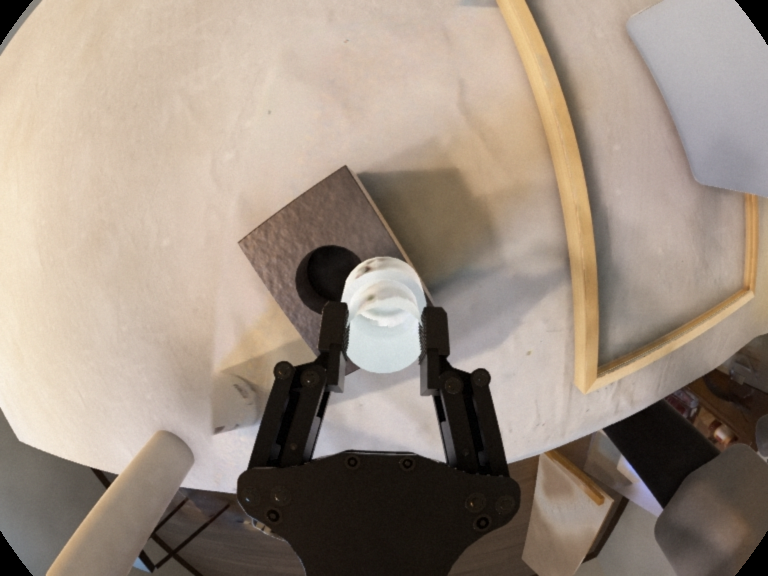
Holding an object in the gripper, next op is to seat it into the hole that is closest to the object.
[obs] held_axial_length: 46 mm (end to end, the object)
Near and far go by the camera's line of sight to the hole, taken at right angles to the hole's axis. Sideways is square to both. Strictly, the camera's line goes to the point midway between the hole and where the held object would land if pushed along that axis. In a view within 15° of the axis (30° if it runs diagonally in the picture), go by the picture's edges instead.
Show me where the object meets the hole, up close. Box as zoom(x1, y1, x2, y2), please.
zoom(250, 130, 530, 410)
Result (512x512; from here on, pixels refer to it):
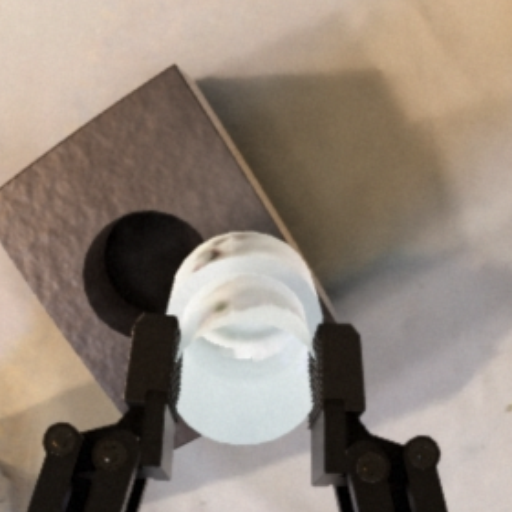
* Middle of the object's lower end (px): [243, 294]
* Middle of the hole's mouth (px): [147, 277]
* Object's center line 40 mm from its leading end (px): [242, 375]
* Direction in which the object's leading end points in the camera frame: [0.00, -0.41, 0.91]
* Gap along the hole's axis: 0.0105 m
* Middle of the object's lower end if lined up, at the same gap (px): [141, 287]
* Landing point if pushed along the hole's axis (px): [243, 284]
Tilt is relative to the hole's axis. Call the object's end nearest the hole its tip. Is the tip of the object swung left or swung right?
It's swung left.
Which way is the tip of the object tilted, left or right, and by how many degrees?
Left, 4 degrees
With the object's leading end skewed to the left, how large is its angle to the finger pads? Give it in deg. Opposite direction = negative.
0
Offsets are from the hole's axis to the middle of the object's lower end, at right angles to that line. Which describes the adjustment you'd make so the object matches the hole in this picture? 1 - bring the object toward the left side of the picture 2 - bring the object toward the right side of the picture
1
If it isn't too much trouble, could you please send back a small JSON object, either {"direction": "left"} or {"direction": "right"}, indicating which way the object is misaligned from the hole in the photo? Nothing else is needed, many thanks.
{"direction": "right"}
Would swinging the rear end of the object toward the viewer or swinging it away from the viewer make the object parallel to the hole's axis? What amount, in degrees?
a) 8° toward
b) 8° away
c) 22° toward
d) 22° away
a
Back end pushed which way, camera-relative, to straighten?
Toward the camera.
